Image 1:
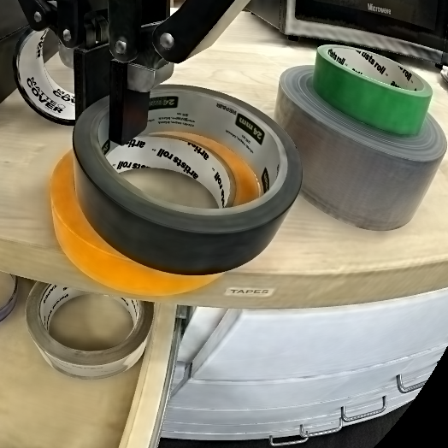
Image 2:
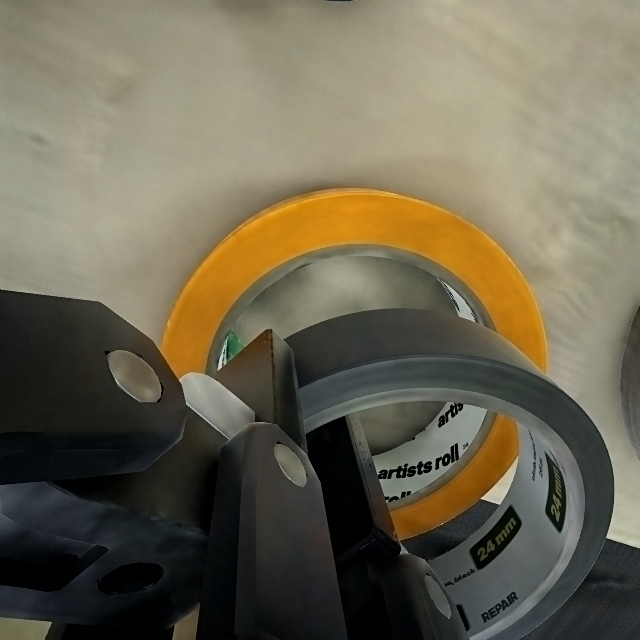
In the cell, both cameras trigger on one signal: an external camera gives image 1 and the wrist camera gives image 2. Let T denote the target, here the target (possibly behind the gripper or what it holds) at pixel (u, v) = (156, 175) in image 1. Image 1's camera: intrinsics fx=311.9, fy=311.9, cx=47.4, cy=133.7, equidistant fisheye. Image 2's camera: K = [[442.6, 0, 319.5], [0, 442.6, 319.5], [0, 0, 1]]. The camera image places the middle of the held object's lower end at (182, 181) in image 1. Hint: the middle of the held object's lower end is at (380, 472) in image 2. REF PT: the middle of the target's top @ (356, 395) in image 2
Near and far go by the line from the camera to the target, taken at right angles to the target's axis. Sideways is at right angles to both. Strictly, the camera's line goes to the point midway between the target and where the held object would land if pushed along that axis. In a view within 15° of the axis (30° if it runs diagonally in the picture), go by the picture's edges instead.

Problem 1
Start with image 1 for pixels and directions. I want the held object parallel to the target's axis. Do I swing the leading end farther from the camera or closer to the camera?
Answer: closer
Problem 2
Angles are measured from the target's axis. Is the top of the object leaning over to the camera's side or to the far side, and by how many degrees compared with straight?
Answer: To the camera's side, 3 degrees.
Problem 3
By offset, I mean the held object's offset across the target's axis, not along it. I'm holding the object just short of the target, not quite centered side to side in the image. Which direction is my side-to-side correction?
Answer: Leftward.
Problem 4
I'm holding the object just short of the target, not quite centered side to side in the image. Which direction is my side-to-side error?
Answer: Rightward.
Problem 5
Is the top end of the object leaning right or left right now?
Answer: Right
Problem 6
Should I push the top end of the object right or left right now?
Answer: Left
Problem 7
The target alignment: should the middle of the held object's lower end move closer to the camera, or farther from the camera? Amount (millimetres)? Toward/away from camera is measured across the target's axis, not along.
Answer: farther, 14 mm
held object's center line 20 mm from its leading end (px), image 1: (190, 144)
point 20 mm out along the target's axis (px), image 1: (158, 140)
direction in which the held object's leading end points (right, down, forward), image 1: [0.09, 0.83, 0.56]
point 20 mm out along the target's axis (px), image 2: (366, 437)
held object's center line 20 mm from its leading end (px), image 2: (399, 534)
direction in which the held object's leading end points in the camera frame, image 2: [-0.08, -0.38, 0.92]
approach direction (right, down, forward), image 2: [-0.04, -0.32, 0.95]
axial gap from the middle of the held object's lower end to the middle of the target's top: 9 mm
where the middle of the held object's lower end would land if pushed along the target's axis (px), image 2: (375, 451)
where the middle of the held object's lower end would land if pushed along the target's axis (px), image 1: (179, 197)
